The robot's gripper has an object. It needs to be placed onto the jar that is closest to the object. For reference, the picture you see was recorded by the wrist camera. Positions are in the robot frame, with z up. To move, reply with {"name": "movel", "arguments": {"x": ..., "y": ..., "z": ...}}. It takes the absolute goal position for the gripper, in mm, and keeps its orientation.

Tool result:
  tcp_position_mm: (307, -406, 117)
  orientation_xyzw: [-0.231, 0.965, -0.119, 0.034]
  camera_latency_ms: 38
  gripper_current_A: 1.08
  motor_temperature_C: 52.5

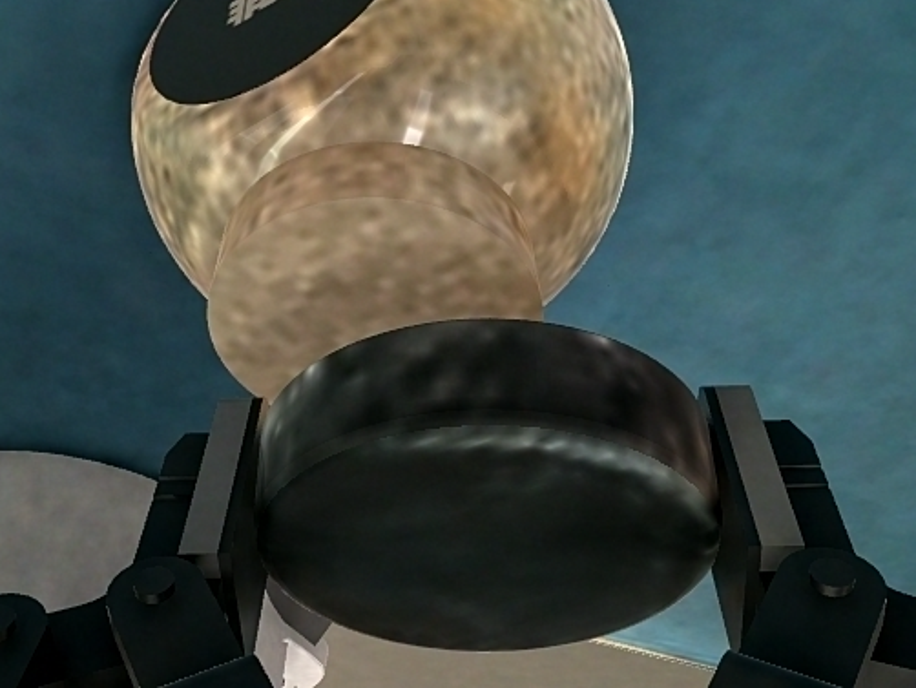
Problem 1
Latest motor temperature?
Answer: 52.5 C
